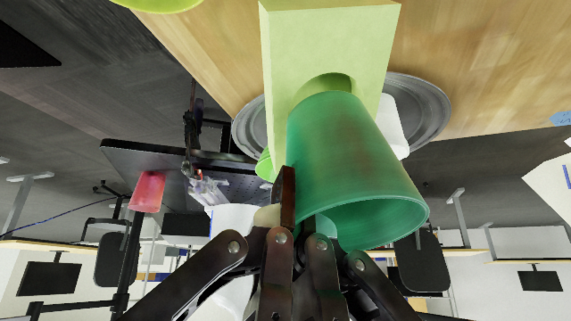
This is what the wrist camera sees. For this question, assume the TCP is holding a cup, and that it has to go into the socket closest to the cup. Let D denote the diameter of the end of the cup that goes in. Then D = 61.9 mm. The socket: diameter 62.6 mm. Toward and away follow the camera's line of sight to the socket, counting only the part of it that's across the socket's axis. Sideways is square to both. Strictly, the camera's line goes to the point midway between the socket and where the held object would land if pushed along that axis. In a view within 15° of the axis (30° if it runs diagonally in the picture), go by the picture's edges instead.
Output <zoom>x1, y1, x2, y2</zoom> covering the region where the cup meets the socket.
<zoom>190, 0, 480, 290</zoom>
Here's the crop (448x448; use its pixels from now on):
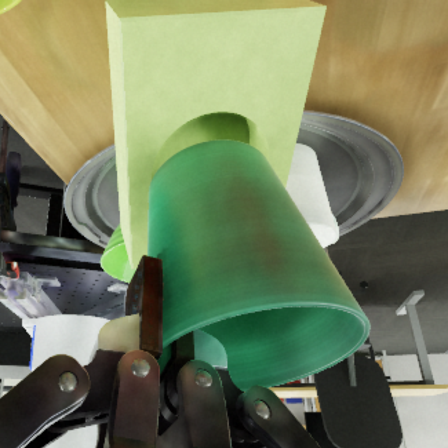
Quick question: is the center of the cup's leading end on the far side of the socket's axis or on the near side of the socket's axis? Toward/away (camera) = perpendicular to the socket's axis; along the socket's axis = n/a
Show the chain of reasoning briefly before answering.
Leading end at [208, 186], socket at [211, 172]
Gap along the axis ≈ 22.8 mm
Pushed straight in, it lands at [194, 163]
Its miss has a component of 16.6 px to the near side
Scale that way ≈ 1.64 px/mm
Offset = 16.6 / 1.64 = 10.1 mm
Final answer: near side
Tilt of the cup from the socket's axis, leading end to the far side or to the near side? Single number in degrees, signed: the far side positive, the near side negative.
-9
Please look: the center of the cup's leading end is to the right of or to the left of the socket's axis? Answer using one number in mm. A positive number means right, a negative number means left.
-4.7
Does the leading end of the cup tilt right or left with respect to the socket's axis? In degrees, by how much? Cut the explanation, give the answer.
12 deg right
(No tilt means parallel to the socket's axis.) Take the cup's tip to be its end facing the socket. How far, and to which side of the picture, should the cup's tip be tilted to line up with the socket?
12° to the left
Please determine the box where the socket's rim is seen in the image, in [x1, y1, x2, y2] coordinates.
[151, 112, 269, 221]
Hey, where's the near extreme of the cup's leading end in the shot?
[180, 148]
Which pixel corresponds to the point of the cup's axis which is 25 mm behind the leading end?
[220, 228]
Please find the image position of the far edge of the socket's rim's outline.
[235, 210]
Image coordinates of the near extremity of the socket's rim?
[181, 125]
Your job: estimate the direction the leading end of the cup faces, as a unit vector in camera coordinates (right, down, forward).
[-0.11, -0.80, 0.59]
